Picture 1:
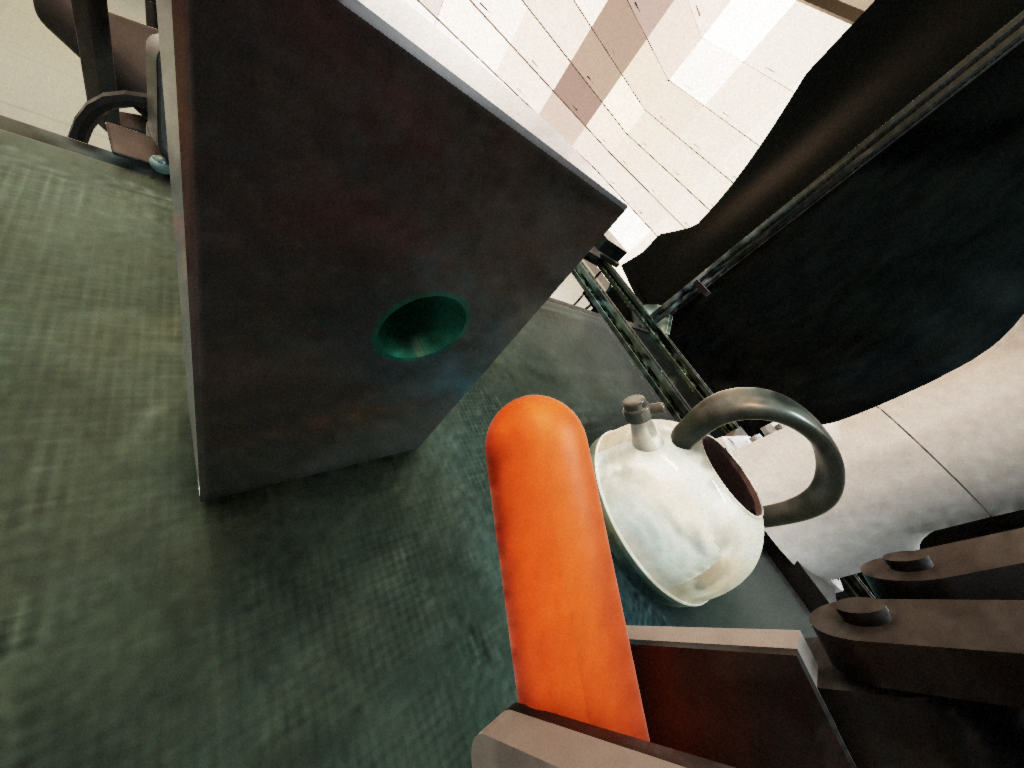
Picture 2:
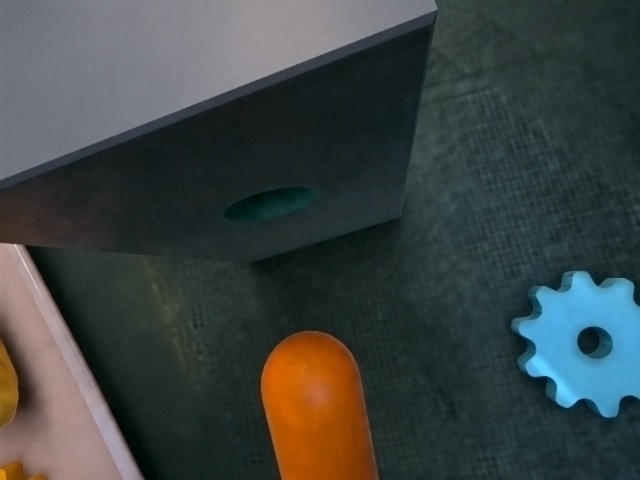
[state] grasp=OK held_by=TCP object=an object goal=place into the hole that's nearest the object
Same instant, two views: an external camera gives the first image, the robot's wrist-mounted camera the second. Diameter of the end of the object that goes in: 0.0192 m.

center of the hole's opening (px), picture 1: (424, 330)
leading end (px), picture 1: (527, 395)
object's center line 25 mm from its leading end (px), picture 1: (550, 533)
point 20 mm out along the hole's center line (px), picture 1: (456, 397)
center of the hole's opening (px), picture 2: (270, 205)
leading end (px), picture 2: (301, 336)
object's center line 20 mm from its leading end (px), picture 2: (320, 429)
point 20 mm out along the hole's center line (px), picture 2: (292, 286)
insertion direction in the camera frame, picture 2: [-0.27, -0.95, 0.15]
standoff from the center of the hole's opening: 30 mm
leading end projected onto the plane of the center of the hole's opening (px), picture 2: (261, 185)
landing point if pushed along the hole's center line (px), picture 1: (464, 286)
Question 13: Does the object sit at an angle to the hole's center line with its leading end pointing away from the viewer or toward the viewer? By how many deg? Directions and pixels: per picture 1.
7° toward
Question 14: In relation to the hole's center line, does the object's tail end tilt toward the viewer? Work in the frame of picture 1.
no
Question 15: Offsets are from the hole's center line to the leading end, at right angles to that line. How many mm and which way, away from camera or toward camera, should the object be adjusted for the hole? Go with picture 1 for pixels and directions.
8 mm away from the camera.
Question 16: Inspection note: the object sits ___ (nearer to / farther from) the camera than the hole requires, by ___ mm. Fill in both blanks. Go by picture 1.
Nearer to, 8 mm
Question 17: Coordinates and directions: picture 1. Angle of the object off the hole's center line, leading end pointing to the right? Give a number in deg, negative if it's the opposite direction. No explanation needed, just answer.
19
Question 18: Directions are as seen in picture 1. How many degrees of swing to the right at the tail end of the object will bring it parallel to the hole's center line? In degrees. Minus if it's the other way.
19
